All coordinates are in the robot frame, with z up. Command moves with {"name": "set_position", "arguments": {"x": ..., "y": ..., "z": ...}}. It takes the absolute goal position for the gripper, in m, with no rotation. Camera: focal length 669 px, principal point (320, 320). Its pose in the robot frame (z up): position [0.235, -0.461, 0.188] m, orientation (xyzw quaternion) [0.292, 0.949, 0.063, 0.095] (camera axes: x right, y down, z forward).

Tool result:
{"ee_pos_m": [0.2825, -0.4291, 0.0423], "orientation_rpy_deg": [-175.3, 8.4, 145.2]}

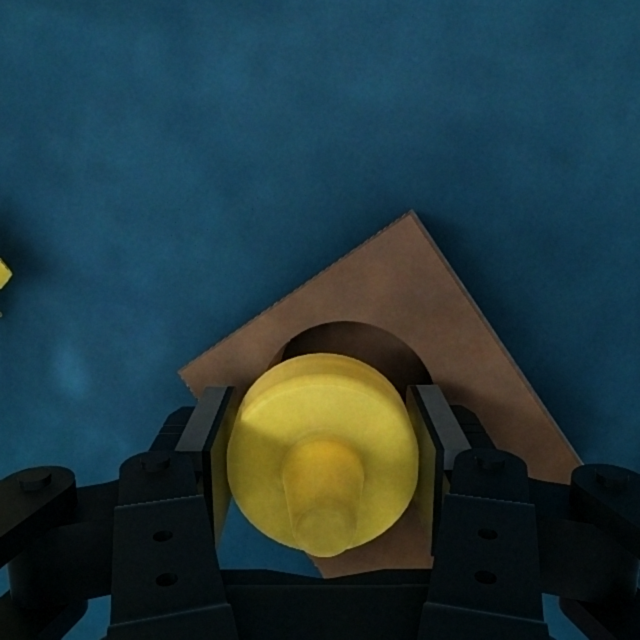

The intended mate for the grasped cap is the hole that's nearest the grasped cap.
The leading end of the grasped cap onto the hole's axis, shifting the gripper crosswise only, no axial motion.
{"name": "set_position", "arguments": {"x": 0.2772, "y": -0.4290, "z": 0.0423}}
